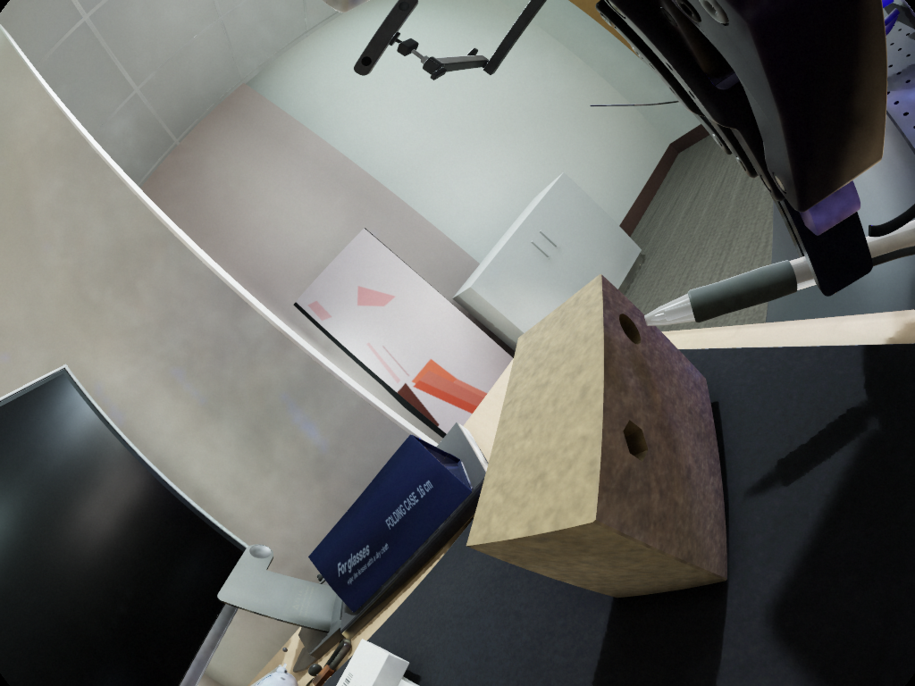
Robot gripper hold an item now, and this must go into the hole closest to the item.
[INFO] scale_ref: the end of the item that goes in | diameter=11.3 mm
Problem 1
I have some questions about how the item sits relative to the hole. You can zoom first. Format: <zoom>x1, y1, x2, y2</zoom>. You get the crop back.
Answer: <zoom>580, 240, 750, 410</zoom>
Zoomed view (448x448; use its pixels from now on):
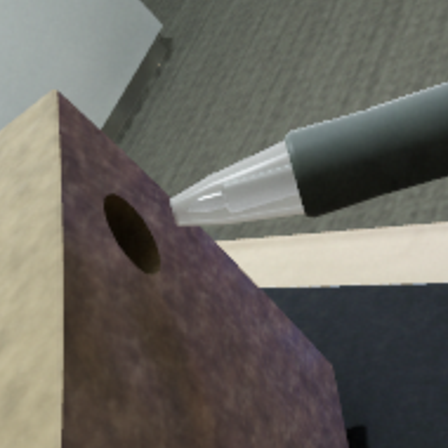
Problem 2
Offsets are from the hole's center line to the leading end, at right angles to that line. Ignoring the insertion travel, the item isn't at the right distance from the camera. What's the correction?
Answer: Move it farther from the camera.
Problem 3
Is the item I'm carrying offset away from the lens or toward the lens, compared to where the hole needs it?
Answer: It's offset toward the lens.
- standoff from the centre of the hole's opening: 7.4 mm
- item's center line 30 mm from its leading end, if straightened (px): (357, 85)
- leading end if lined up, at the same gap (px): (174, 205)
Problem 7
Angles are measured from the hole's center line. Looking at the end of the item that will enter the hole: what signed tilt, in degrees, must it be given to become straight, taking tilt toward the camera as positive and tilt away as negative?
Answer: -11°
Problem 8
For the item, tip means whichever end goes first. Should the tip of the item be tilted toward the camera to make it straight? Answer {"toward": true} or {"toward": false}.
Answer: {"toward": false}
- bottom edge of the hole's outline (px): (157, 273)
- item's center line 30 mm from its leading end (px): (387, 149)
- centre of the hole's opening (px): (132, 233)
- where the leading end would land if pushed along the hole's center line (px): (132, 240)
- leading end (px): (174, 212)
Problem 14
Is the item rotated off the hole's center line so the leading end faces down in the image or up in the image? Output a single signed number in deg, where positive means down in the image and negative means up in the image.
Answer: -17
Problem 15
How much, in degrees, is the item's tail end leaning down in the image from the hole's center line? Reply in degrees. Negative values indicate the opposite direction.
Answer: 17
